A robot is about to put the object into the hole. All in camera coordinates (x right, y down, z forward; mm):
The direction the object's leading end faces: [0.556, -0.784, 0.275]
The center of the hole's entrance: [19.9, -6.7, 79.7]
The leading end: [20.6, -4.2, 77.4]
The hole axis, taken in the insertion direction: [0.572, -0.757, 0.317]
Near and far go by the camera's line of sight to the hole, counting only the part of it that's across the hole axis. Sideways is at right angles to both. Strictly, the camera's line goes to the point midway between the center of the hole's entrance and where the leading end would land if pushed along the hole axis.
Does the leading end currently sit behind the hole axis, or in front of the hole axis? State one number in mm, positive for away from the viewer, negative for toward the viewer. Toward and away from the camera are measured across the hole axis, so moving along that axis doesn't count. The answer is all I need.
-1.3
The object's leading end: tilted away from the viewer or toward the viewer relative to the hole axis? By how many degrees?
3° toward
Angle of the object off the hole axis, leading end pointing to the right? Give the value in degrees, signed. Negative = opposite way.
-1
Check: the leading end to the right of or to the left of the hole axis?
right
